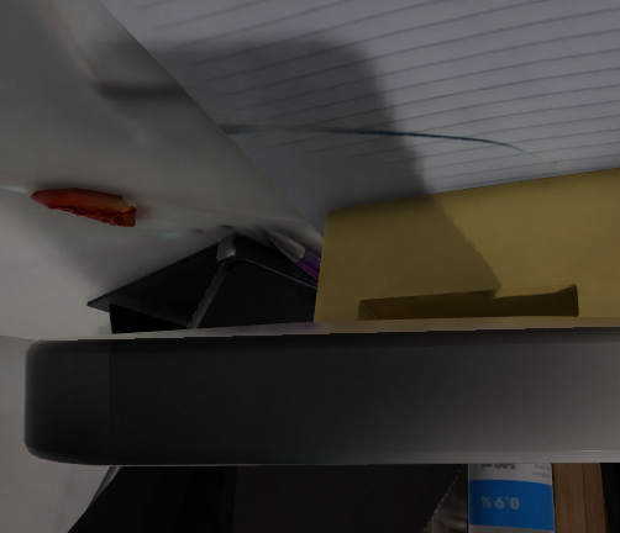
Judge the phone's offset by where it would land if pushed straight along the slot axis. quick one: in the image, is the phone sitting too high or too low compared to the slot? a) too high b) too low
b
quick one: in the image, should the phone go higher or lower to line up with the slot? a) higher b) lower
a
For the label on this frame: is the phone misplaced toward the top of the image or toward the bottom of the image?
Bottom
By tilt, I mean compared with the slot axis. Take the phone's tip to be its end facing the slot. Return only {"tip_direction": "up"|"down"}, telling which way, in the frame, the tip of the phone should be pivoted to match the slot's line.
{"tip_direction": "down"}
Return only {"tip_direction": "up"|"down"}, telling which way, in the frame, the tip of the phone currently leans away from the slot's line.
{"tip_direction": "up"}
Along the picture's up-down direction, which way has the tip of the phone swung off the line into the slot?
Upward
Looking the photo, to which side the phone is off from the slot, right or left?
Left
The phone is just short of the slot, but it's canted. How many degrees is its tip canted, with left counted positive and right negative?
+15°
